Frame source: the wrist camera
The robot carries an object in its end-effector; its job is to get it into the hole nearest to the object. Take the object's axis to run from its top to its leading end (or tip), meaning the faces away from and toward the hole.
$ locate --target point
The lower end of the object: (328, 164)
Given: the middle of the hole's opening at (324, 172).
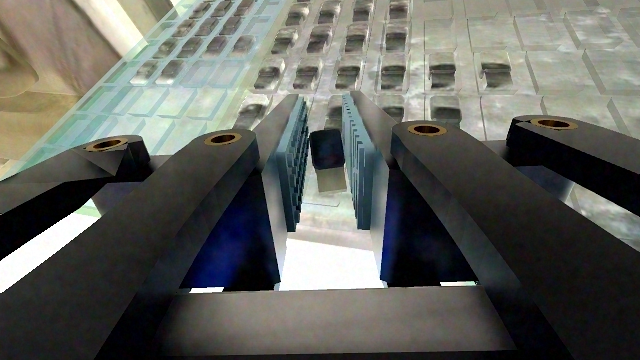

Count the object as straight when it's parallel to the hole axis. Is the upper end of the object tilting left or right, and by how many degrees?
Right, 3 degrees

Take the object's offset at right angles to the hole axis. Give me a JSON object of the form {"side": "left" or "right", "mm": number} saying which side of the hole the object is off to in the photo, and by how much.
{"side": "right", "mm": 3}

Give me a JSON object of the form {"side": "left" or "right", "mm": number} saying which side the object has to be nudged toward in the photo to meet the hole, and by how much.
{"side": "left", "mm": 3}

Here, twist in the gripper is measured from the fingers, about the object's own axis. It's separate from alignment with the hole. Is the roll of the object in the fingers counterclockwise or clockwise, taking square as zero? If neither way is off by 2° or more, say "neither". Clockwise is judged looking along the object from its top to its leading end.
Counterclockwise

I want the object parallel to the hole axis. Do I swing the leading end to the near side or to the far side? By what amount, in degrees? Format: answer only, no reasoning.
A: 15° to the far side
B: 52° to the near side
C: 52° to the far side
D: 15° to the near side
D

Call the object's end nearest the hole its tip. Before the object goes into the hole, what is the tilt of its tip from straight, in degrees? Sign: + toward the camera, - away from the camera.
-15°

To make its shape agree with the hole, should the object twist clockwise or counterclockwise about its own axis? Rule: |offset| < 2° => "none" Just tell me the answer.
Clockwise
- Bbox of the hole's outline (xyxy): [296, 143, 350, 206]
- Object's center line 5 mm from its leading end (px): (328, 159)
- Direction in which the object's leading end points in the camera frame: [0.06, 0.32, 0.95]
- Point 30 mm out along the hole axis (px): (313, 127)
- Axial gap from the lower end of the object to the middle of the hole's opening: 6 mm
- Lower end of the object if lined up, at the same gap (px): (323, 164)
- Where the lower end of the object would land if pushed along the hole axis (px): (330, 171)
